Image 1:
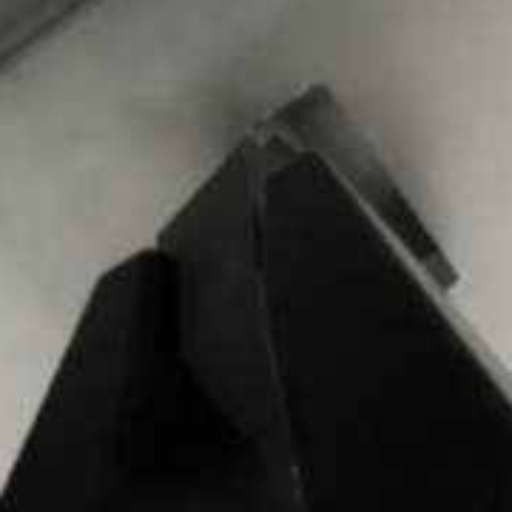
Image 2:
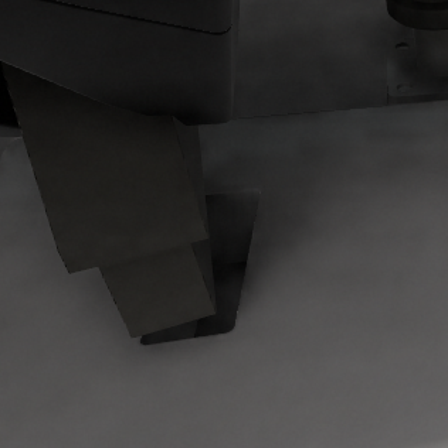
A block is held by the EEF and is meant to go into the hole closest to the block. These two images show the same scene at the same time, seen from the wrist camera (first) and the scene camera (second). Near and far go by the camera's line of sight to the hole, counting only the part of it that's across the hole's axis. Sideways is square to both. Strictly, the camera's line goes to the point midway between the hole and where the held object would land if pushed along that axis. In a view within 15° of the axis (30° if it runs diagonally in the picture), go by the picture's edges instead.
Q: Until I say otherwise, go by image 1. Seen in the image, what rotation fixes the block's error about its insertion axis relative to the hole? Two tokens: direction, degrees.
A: clockwise 13
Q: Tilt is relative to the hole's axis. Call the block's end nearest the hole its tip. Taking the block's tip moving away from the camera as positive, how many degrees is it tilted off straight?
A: 2°
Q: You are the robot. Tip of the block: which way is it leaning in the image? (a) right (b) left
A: a
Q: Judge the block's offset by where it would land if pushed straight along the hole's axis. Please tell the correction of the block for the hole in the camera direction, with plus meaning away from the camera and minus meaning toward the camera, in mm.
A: -2.6 mm
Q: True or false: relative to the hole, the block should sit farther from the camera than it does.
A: False
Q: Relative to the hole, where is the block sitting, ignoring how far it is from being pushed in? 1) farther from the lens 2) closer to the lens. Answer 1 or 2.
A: 1
